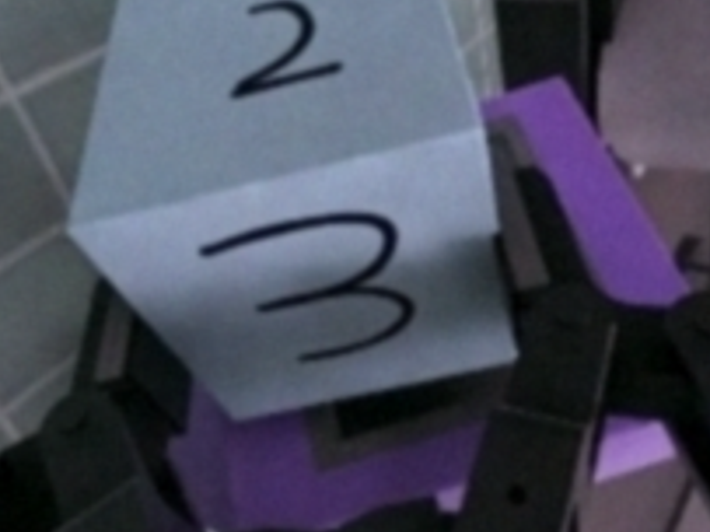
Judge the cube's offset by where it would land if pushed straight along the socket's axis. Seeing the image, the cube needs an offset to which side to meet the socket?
The right

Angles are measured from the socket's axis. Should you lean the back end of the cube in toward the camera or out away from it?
toward

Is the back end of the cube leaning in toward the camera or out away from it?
away

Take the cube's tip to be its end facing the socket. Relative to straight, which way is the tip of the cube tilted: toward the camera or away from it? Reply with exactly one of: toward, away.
toward

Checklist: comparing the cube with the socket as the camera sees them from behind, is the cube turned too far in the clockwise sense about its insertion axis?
Yes
